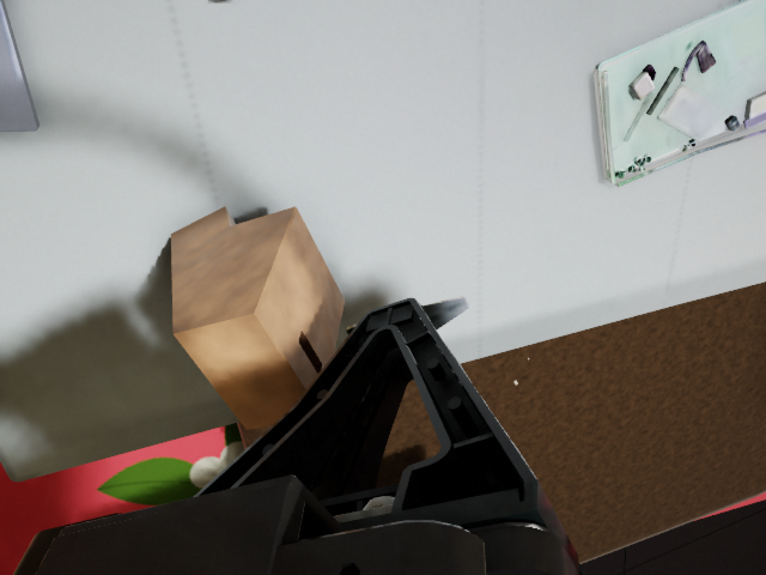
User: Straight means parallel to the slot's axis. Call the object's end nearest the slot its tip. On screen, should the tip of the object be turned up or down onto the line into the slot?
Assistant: up
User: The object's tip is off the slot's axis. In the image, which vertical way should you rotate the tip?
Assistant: Up
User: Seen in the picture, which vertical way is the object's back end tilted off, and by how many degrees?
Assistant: Up, 5.4°
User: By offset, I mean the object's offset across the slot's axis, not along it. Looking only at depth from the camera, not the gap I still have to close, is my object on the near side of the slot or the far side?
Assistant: It's on the near side.
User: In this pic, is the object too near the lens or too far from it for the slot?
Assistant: Too near
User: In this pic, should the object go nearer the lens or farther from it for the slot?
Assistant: Farther
